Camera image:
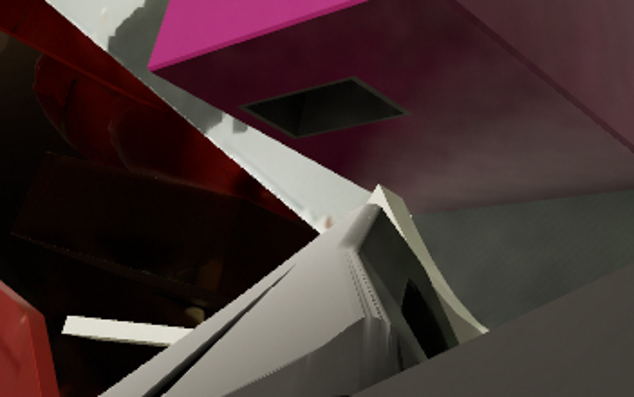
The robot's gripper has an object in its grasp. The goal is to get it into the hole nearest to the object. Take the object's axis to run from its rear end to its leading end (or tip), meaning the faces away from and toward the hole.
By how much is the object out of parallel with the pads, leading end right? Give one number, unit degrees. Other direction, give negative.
27
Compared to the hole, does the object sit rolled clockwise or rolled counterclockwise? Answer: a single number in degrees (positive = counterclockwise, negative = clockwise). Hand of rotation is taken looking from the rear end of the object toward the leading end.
-17
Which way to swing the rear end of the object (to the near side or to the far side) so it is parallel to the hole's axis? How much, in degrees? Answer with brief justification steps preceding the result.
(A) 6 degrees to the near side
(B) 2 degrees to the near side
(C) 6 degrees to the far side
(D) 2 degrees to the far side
Leading end at [391, 191]
10 mm back along its center line: [383, 255]
If it were straight, that would be at [380, 252]
The difference has a component of 2.0 px to the far side
At about 1.85 px/mm, that's 2.0 / 1.85 = 1.1 mm
Its rear end leans asin(1.1 / 10) = 6° that way, so its leading end points to the near side
Answer: A
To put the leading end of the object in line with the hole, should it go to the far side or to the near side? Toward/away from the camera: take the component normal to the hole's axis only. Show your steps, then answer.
Leading end at [391, 191], hole at [321, 110]
Gap along the axis ≈ 13.7 mm
Pushed straight in, it lands at [404, 112]
Its miss has a component of 13.8 px to the near side
Scale that way ≈ 2.45 px/mm
Offset = 13.8 / 2.45 = 5.6 mm
Answer: Far side
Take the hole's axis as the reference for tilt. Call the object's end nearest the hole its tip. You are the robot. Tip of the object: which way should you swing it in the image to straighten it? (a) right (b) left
a
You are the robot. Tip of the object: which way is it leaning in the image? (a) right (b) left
b
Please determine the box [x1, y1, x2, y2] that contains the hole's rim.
[244, 79, 404, 136]
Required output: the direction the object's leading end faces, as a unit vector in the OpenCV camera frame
[0.12, -0.92, 0.38]
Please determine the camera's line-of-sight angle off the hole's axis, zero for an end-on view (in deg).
66 degrees
